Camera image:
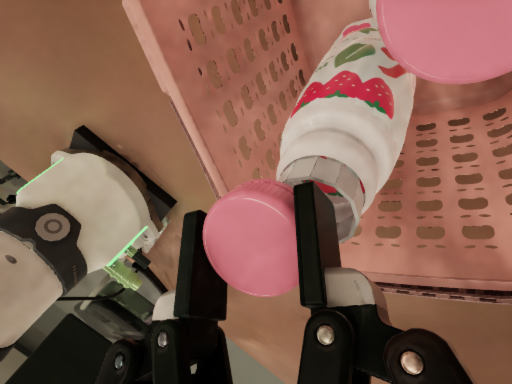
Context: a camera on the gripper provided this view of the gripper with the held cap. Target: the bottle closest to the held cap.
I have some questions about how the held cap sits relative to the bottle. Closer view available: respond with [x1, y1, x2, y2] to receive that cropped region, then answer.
[110, 40, 380, 310]
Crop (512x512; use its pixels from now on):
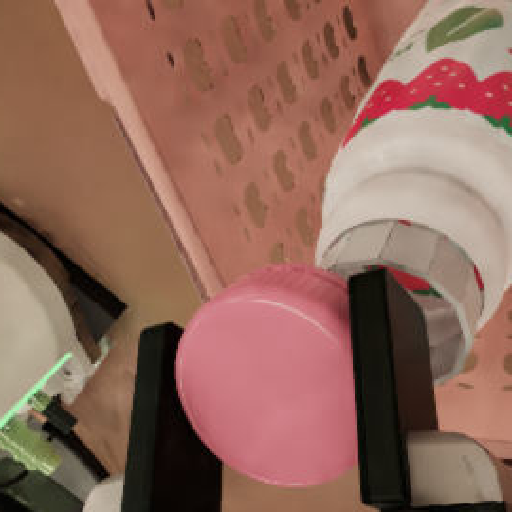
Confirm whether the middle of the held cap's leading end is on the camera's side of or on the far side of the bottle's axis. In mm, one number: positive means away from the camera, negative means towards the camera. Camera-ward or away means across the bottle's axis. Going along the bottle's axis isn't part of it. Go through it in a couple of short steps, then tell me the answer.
Leading end at (298, 359), bottle at (382, 330)
Gap along the axis ≈ 8.6 mm
Pushed straight on, it lands at (312, 332)
Its miss has a component of 30.8 px away from the camera
Scale that way ≈ 3.51 px/mm
Offset = 30.8 / 3.51 = 8.8 mm
Answer: +8.8
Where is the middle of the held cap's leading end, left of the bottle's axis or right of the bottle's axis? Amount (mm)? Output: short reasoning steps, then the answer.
Leading end at (298, 359), bottle at (382, 330)
Gap along the axis ≈ 8.6 mm
Pushed straight on, it lands at (312, 332)
Its miss has a component of 62.8 px left
Scale that way ≈ 4.93 px/mm
Offset = 62.8 / 4.93 = 12.7 mm
Answer: Left, 12.7 mm
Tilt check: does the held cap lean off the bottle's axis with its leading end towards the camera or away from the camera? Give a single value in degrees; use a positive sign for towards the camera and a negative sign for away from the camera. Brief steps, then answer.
Leading end at (298, 359)
10 mm back along its center line: (280, 380)
If it were straight, that would be at (279, 394)
The difference has a component of 10.6 px towards the camera
At about 3.37 px/mm, that's 10.6 / 3.37 = 3.1 mm
Its back end leans asin(3.1 / 10) = 18° that way, so its leading end points away from the camera
Answer: -18
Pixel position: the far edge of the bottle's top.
(355, 382)
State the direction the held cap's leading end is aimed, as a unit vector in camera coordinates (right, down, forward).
[0.36, -0.29, 0.88]
